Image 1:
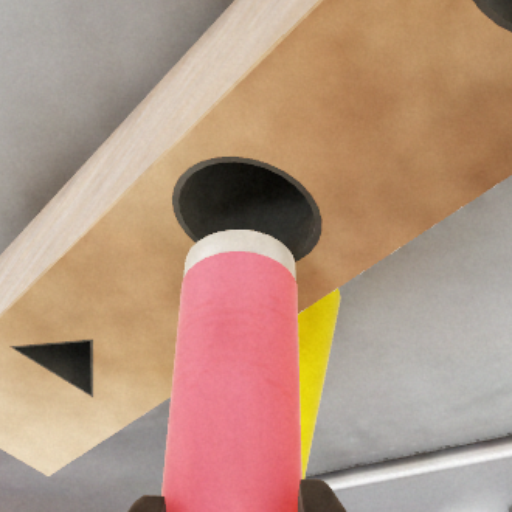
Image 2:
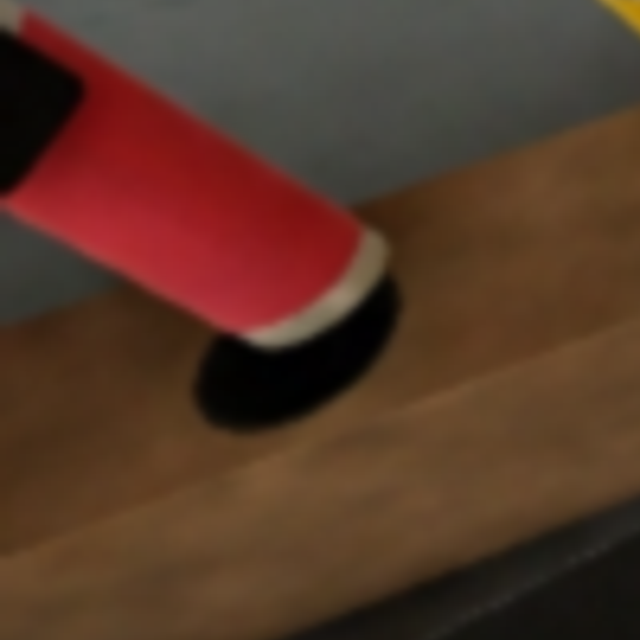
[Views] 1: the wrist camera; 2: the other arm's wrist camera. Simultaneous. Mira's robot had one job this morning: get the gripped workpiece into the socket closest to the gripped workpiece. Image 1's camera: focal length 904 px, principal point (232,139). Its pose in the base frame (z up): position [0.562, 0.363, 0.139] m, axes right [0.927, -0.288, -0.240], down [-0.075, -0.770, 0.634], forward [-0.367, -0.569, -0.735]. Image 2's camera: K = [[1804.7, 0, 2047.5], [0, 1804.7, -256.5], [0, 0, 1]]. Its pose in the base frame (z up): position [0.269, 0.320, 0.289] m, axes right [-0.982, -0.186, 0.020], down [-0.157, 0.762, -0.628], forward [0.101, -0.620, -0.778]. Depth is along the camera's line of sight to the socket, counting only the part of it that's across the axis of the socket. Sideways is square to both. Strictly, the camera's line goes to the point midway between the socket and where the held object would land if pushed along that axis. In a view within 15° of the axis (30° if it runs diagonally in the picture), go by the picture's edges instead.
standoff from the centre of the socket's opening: 4.5 mm

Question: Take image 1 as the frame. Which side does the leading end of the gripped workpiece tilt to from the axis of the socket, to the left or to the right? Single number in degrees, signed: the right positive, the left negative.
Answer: -12
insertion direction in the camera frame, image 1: [0.24, -0.63, 0.74]
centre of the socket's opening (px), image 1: (245,215)
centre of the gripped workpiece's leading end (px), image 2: (321,290)
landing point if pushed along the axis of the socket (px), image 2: (345,303)
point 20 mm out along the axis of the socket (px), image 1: (212,316)
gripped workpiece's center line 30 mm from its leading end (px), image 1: (234,442)
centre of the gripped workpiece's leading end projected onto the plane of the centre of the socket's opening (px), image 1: (246,243)
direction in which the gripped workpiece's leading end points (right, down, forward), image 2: [0.16, 0.70, 0.70]

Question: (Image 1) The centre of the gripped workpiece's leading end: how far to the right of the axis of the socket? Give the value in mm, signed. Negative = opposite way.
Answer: 1.5
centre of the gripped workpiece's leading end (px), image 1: (240,264)
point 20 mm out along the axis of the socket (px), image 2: (183,285)

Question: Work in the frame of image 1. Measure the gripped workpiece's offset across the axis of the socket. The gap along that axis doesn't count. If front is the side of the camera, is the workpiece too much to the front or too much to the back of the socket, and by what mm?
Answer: Too much to the back, 6.2 mm.
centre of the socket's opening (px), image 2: (299,344)

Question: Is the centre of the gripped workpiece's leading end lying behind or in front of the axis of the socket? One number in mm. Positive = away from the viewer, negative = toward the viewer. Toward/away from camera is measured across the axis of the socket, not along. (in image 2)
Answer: -0.4
